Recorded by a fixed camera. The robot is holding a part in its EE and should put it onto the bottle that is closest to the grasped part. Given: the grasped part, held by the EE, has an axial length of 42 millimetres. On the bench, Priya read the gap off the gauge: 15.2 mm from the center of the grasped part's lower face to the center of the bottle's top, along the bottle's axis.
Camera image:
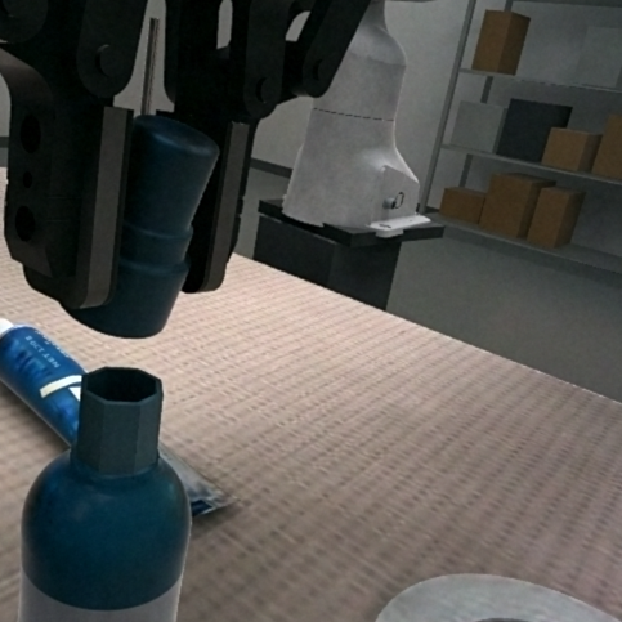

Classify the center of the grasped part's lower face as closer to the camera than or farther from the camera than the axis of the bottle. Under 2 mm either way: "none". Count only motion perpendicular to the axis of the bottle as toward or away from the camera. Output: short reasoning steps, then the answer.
Bottom at (111, 308), bottle at (122, 384)
Gap along the axis ≈ 15.2 mm
Pushed straight on, it lands at (105, 370)
Its miss has a component of 12.2 px farther from the camera
Scale that way ≈ 2.04 px/mm
Offset = 12.2 / 2.04 = 6.0 mm
Final answer: farther
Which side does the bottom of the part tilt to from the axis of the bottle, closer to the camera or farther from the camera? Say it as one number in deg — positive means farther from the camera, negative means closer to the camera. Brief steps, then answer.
If it were straight, the part would be seen about 69° from end-on
It's seen about 60° from end-on
Its top leans 69 - 60 = 9° closer to the camera, so its bottom points farther from the camera
Final answer: 9
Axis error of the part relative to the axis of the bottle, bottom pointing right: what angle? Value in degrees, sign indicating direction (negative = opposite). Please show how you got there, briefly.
Bottom at (111, 308)
30 mm back along its center line: (153, 184)
If it were straight, that would be at (124, 171)
The difference has a component of 30.6 px right
At about 5.0 px/mm, that's 30.6 / 5.0 = 6.1 mm
Its top leans asin(6.1 / 30) = 12° that way, so its bottom points left
Final answer: -12
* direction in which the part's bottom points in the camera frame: [-0.35, 0.82, 0.45]
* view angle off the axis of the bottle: 63°
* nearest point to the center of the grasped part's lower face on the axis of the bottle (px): (129, 320)
